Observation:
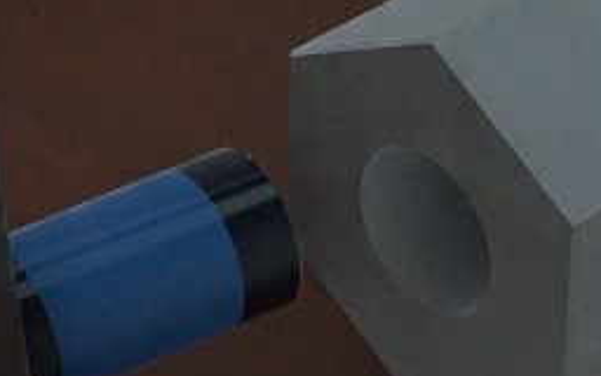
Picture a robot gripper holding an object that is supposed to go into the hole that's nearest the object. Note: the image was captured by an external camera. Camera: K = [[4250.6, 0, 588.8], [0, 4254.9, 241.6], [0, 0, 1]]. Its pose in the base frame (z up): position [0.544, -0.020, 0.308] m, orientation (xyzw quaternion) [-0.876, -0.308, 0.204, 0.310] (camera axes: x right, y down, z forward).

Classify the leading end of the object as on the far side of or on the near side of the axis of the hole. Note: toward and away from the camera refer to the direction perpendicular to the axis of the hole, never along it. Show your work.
Leading end at [273, 218], hole at [424, 232]
Gap along the axis ≈ 7.9 mm
Pushed straight in, it lands at [342, 180]
Its miss has a component of 46.5 px to the far side
Scale that way ≈ 6.94 px/mm
Offset = 46.5 / 6.94 = 6.7 mm
Answer: Far side
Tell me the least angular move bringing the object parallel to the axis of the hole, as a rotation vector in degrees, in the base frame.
[-2, 3, 10]
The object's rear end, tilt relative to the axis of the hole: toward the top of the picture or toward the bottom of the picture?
Up
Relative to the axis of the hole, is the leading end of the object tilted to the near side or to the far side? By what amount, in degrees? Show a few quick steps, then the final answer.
If it were straight, the object would be seen about 56° from end-on
It's seen about 65° from end-on
Its rear end leans 65 - 56 = 9° to the far side, so its leading end points to the near side
Answer: Near side, 9 degrees
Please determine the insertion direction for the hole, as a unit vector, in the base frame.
[0.00, 0.96, -0.28]
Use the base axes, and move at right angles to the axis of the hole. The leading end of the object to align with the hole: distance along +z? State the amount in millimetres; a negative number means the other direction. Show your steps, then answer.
Move toward the bottom of the picture ≈ 7.0 mm, along [0.70, -0.20, -0.69]
Move to the far side ≈ -6.7 mm, along [-0.72, -0.20, -0.67]
z: 7.0 × -0.69 + -6.7 × -0.67 = -0.3 mm
Answer: -0.3
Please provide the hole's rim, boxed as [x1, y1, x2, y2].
[360, 146, 490, 316]
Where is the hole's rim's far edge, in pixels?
[378, 257]
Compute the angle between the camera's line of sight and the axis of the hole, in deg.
55 degrees
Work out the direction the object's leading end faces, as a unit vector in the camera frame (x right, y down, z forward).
[0.80, -0.35, 0.48]
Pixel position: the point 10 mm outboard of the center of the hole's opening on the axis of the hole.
[336, 281]
